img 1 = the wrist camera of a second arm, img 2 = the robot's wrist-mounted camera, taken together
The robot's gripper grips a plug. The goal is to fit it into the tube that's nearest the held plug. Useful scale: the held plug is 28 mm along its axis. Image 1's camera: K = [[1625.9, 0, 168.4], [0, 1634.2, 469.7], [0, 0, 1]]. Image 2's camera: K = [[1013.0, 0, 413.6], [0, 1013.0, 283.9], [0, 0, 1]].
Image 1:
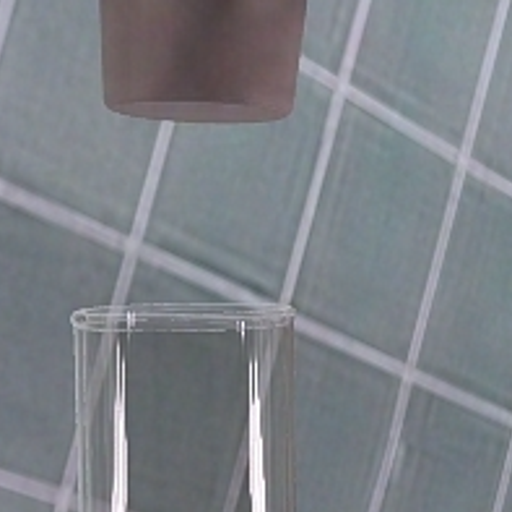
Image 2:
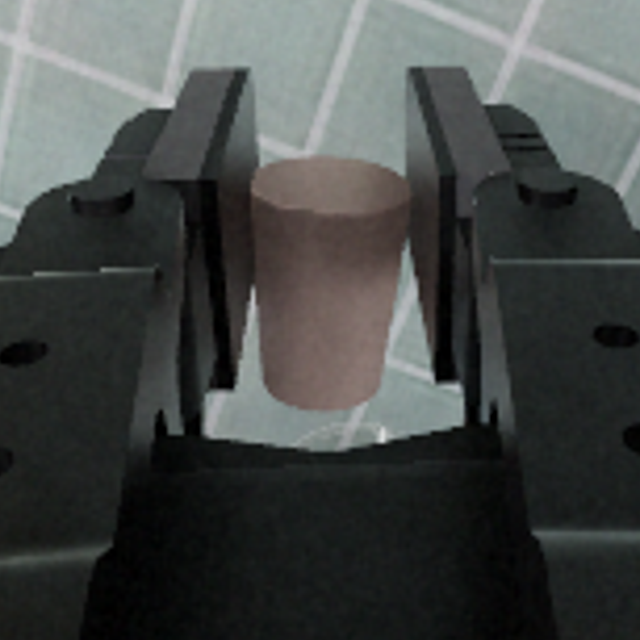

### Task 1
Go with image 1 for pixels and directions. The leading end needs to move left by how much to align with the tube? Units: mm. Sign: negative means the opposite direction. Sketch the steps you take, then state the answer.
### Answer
Leading end at (197, 113), tube at (183, 309)
Gap along the axis ≈ 16.1 mm
Pushed straight in, it lands at (201, 313)
Its miss has a component of 17.7 px right
Scale that way ≈ 11.83 px/mm
Offset = 17.7 / 11.83 = 1.5 mm
Final answer: 1.5
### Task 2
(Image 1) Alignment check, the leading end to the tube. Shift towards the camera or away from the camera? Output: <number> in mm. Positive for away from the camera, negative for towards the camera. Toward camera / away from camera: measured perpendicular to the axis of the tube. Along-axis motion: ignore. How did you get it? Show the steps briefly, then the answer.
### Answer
Image 1: leading end at (197, 113), tube at (183, 309)
Image 2: leading end at (322, 381), tube at (354, 459)
Let g be the gap along the axis, d the offset away from image 1's camera, and s the offset to the right in image 1
s ≈ 1.5 mm
In image 1 it looks 15.7 mm out along the axis: 1.0 g + 0.05 d = 15.7
In image 2 it looks -3.8 mm across the axis (right is positive): 0.77 d + 0.64 s = -3.8
Solving: g = 16.0 mm, d = -6.2 mm
Final answer: 6.2
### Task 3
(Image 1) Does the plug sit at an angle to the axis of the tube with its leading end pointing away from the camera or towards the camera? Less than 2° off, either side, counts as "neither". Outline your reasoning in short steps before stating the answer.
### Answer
If it were straight, the plug would be seen about 94° from end-on
It's seen about 97° from end-on
Its back end leans 97 - 94 = 3° away from the camera, so its leading end points towards the camera
Final answer: Towards
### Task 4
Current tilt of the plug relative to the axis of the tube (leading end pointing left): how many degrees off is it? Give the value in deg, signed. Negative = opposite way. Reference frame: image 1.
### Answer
4
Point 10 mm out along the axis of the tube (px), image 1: (181, 191)
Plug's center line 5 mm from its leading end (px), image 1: (200, 50)
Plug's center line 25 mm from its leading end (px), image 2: (329, 201)
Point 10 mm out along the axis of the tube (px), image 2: (352, 398)
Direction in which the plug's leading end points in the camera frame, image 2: [-0.08, 0.90, 0.44]
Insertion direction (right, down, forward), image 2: [0.01, 0.90, 0.43]
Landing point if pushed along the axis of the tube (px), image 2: (327, 482)
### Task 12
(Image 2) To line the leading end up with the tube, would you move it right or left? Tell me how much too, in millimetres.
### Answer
Right, 3.9 mm
